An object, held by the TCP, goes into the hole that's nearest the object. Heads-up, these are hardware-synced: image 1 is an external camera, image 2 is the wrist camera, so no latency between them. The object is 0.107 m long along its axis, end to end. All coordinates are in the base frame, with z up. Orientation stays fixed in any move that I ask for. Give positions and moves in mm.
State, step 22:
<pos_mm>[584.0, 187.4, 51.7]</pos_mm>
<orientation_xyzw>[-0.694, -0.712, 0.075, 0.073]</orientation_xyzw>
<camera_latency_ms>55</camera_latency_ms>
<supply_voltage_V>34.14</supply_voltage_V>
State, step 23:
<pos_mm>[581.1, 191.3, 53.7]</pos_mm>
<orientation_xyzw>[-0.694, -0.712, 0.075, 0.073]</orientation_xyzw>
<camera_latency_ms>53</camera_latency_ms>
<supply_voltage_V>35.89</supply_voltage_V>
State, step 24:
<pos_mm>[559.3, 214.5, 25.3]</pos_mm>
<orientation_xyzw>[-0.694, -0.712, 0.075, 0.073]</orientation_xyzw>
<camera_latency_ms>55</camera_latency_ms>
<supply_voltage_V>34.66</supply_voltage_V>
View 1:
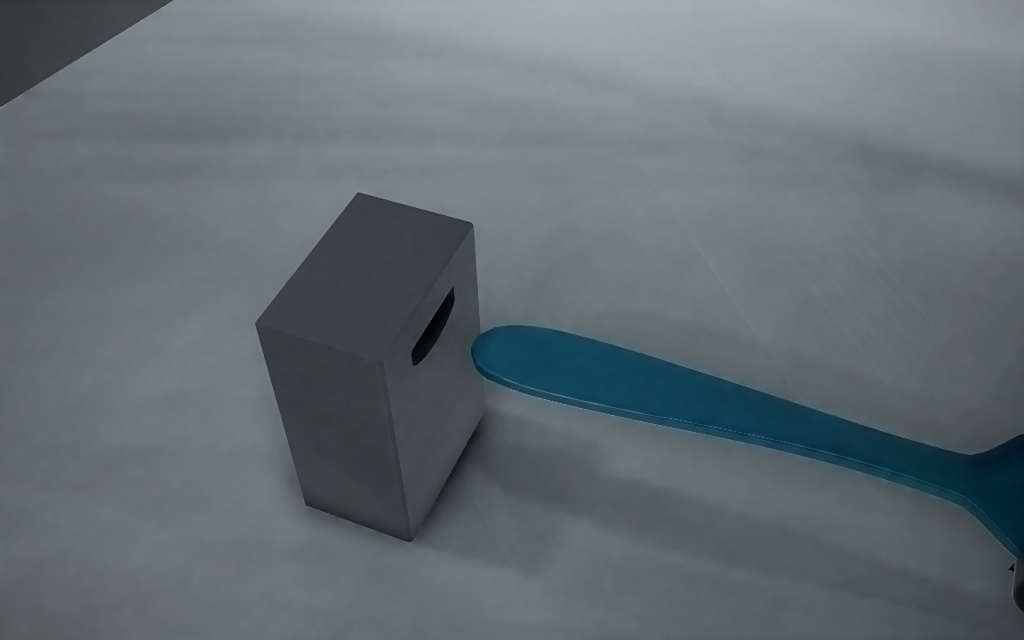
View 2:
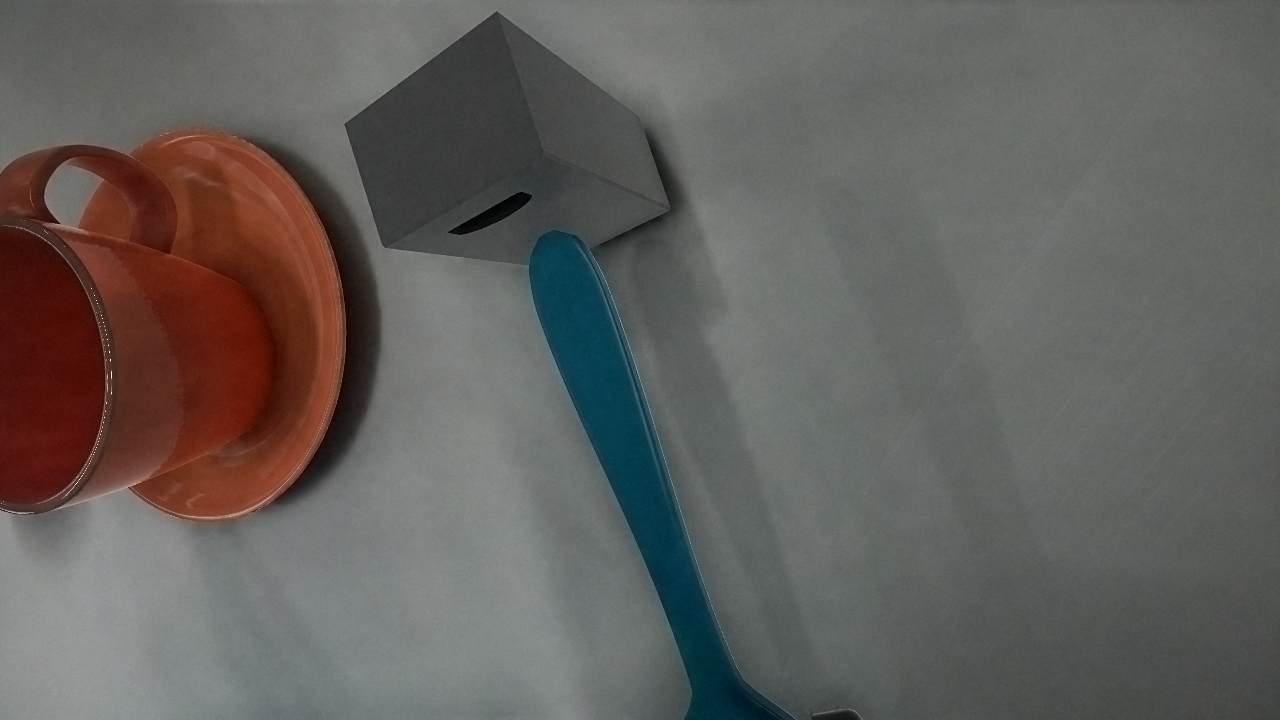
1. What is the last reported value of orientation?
[-0.694, -0.712, 0.075, 0.073]
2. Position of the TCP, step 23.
[581.1, 191.3, 53.7]
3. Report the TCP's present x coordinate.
559.3 mm
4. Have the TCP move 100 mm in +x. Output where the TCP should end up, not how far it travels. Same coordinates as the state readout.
[659.3, 214.5, 25.3]
